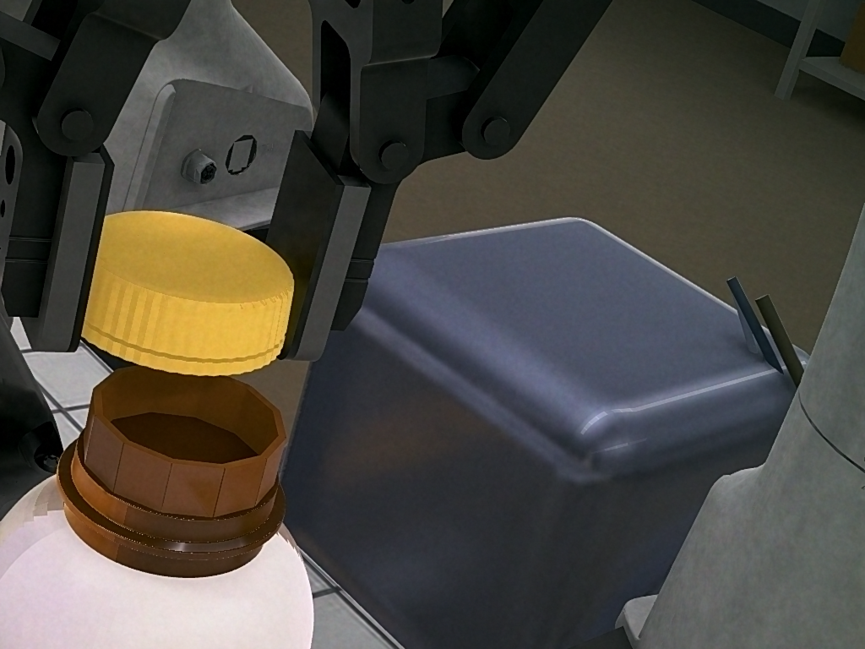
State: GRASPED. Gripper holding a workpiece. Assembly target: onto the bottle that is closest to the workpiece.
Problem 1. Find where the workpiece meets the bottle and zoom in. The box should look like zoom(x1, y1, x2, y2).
zoom(0, 210, 410, 620)
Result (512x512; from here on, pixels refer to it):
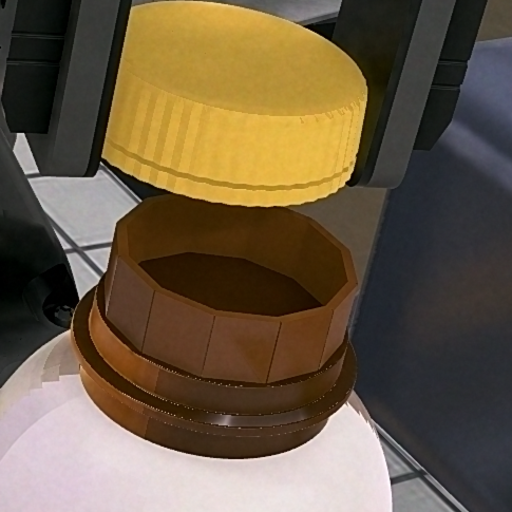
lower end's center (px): [216, 140]
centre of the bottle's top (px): [237, 252]
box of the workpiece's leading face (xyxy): [75, 79, 353, 207]
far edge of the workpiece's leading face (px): [229, 86]
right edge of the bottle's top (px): [358, 278]
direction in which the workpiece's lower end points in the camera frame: [-0.25, 0.89, 0.39]
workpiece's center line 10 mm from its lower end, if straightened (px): [230, 78]
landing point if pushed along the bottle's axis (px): [204, 193]
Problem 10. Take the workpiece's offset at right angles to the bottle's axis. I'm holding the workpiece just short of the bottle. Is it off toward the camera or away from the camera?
It's off away from the camera.
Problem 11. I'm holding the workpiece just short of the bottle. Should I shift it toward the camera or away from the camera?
I should shift it toward the camera.
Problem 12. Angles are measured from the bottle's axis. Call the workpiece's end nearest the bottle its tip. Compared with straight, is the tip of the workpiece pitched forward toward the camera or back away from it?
The tip is pitched forward toward the camera.
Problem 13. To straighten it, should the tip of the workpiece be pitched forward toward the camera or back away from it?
The tip should be pitched back away from the camera.
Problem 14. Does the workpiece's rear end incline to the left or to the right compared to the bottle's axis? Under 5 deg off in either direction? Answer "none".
none
